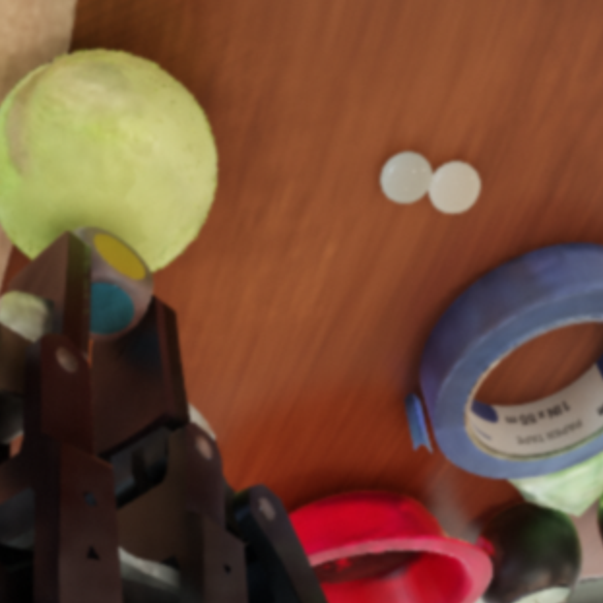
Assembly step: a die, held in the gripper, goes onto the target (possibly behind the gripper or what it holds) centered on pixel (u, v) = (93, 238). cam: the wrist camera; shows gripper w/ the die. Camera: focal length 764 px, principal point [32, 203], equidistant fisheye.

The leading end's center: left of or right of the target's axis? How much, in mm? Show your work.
Leading end at [93, 261], target at [93, 238]
Gap along the axis ≈ 3.1 mm
Pushed straight on, it lands at [93, 253]
Its miss has a component of 1.9 px right
Scale that way ≈ 4.08 px/mm
Offset = 1.9 / 4.08 = 0.5 mm
Answer: Right, 0.5 mm

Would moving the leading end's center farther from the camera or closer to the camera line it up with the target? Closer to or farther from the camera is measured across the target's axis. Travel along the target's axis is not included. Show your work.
Leading end at [93, 261], target at [93, 238]
Gap along the axis ≈ 3.1 mm
Pushed straight on, it lands at [93, 253]
Its miss has a component of 15.0 px farther from the camera
Scale that way ≈ 3.21 px/mm
Offset = 15.0 / 3.21 = 4.7 mm
Answer: Closer

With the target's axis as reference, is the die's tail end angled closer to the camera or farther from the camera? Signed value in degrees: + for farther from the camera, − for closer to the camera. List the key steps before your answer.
Leading end at [93, 261]
10 mm back along its center line: [94, 285]
If it were straight, that would be at [90, 288]
The difference has a component of 3.2 px closer to the camera
At about 3.22 px/mm, that's 3.2 / 3.22 = 1.0 mm
Its tail end leans asin(1.0 / 10) = 6° that way, so its leading end points farther from the camera
Answer: -6

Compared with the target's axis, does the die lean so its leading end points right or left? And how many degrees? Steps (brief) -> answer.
Leading end at [93, 261]
10 mm back along its center line: [94, 285]
If it were straight, that would be at [90, 288]
The difference has a component of 3.9 px right
At about 4.29 px/mm, that's 3.9 / 4.29 = 0.9 mm
Its tail end leans asin(0.9 / 10) = 5° that way, so its leading end points left
Answer: Left, 5 degrees
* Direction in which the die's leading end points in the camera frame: [0.02, -0.50, 0.87]
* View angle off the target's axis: 38 degrees
